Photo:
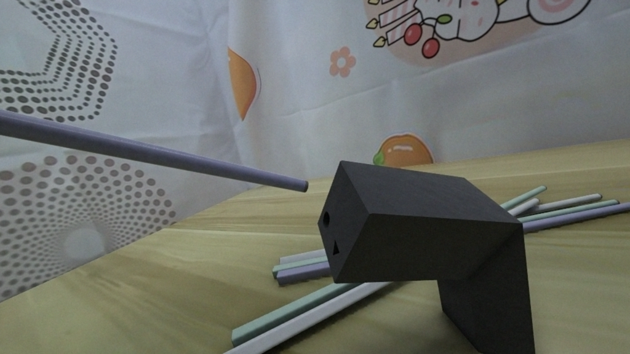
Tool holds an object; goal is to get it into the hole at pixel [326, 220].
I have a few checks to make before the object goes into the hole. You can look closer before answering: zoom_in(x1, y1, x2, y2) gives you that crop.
zoom_in(190, 100, 350, 260)
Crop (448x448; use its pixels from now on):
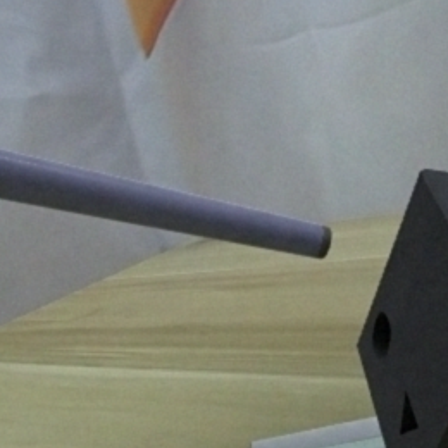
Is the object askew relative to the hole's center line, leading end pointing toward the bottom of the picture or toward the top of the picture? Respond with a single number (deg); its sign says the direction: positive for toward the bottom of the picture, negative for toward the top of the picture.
6
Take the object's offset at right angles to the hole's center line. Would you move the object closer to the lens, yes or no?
No
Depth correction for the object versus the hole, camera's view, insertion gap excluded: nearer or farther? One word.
farther
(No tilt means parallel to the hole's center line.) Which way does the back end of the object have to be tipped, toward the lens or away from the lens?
Away from the lens
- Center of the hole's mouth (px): (381, 336)
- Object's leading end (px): (326, 243)
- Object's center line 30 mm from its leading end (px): (55, 185)
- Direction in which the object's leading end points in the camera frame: [0.92, 0.21, 0.33]
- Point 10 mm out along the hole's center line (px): (303, 332)
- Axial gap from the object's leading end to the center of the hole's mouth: 8.8 mm
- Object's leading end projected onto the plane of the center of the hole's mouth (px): (395, 249)
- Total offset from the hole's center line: 11.1 mm
